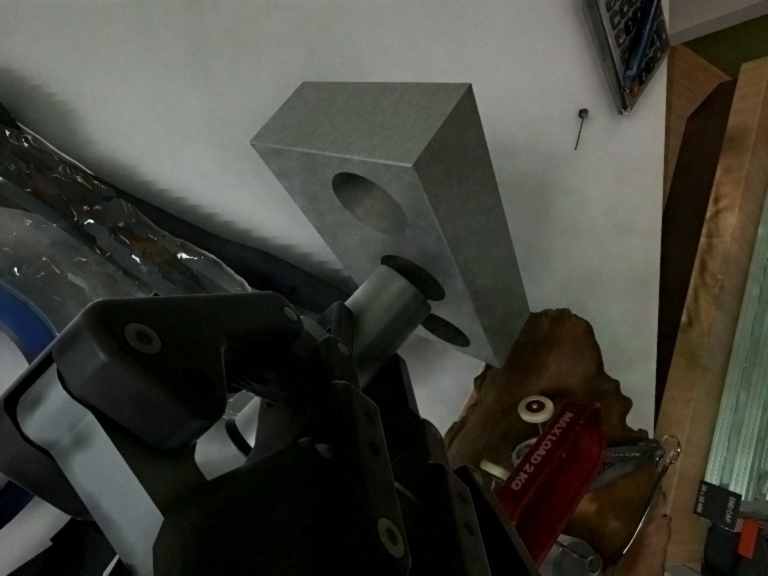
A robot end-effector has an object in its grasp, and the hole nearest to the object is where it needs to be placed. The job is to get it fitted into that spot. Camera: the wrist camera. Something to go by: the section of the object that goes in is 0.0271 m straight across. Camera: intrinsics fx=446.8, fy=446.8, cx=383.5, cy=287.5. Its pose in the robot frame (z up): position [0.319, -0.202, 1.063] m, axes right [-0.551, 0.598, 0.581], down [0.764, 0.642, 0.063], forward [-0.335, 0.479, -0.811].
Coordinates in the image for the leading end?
[406, 287]

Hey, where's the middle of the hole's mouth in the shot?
[412, 278]

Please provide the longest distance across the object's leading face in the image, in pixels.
68

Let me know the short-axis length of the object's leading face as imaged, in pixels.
12

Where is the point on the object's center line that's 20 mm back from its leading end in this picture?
[372, 325]

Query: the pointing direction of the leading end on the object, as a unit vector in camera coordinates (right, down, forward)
[0.67, -0.73, 0.14]

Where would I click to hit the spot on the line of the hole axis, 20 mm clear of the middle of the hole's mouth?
[385, 320]

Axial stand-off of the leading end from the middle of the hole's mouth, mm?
3.8 mm

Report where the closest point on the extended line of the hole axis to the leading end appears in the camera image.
[407, 286]

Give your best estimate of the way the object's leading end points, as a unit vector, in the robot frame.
[-0.97, 0.00, 0.23]

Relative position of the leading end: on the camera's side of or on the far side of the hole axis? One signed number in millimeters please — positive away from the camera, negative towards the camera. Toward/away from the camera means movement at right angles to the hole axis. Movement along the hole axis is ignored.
+1.5

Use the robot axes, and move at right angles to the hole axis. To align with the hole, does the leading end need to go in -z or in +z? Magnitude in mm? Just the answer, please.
1.3 mm +z

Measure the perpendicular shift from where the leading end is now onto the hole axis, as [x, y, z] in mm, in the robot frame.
[0.0, -0.8, 1.3]

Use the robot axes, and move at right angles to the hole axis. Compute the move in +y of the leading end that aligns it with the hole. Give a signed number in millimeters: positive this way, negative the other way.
-0.8

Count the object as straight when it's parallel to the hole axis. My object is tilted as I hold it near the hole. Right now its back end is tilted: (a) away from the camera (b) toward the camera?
a

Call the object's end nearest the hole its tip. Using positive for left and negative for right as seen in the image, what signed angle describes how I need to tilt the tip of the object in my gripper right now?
9.4°

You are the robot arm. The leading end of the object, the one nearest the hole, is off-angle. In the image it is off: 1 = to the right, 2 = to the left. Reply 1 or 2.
1
